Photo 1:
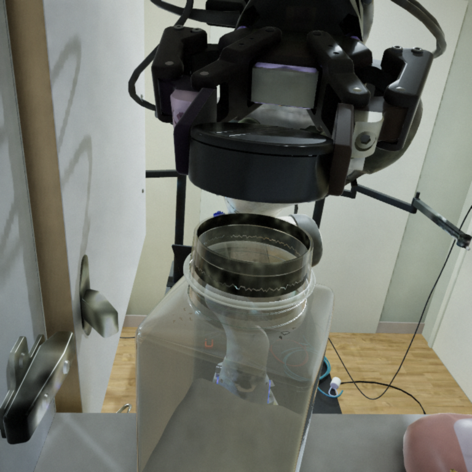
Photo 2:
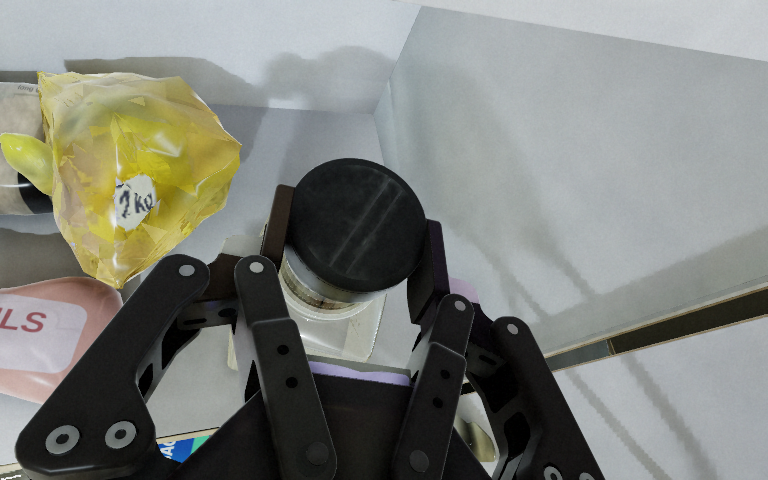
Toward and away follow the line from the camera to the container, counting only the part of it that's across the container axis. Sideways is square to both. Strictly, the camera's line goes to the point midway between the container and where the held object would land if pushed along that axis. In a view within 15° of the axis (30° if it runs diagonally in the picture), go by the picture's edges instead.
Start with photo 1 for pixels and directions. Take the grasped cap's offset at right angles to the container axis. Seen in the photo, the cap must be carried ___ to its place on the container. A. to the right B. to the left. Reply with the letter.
A
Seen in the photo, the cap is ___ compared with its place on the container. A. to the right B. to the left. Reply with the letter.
B
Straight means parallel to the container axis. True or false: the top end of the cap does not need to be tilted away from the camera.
True
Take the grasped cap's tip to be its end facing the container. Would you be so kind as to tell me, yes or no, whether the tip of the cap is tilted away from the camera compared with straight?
No
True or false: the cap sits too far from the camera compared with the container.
True
